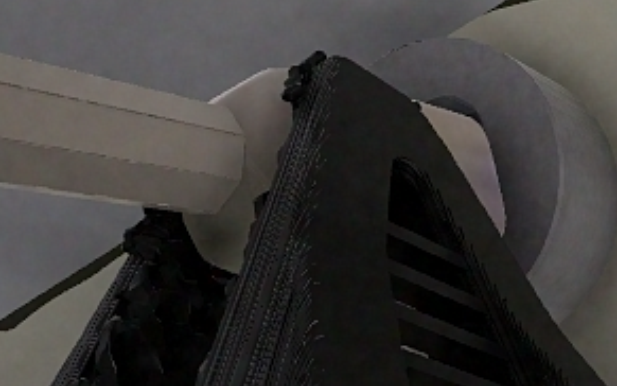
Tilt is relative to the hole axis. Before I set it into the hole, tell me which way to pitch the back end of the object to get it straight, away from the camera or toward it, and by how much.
Toward the camera by 5°
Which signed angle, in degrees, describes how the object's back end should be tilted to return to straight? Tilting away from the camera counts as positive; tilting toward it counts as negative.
-5°
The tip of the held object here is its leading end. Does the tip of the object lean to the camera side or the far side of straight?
It leans to the camera side, by 5°.
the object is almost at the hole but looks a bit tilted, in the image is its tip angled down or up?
its tip is angled up.
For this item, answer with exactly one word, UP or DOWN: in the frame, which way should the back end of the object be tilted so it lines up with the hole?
UP
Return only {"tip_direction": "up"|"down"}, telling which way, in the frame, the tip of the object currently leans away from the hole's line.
{"tip_direction": "up"}
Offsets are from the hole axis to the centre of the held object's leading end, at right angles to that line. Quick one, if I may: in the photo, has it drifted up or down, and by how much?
Down, 2 mm
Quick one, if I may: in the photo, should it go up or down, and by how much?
Up, 2 mm
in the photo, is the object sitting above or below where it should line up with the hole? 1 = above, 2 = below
2
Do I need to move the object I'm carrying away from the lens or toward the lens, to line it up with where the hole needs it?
I need to move it away from the lens.
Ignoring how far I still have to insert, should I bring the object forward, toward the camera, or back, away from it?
I should bring it back.
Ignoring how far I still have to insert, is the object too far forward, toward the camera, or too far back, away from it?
It's too far forward.
